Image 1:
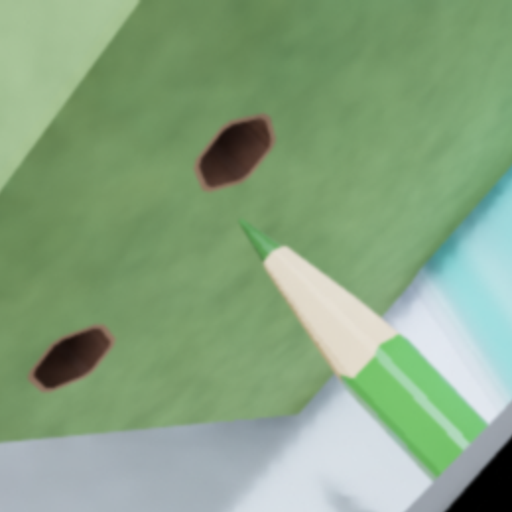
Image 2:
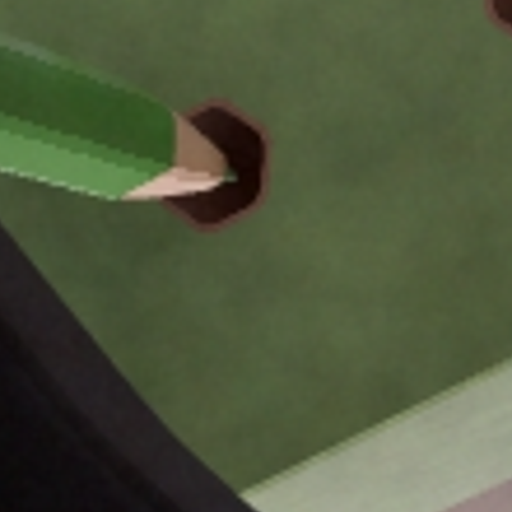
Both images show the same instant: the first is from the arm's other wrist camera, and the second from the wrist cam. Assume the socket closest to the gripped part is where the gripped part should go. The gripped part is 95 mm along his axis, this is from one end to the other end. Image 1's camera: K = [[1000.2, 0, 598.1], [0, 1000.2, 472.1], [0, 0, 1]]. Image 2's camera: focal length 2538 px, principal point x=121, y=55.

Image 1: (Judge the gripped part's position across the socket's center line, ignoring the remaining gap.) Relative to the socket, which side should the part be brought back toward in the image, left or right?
Right
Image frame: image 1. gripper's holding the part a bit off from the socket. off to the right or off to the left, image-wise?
to the left
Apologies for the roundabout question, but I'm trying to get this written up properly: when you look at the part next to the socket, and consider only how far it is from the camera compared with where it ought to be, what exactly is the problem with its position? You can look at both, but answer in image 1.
It's too close to the camera
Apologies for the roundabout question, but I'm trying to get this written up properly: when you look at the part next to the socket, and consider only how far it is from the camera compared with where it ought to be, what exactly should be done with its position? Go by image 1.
Move it farther from the camera
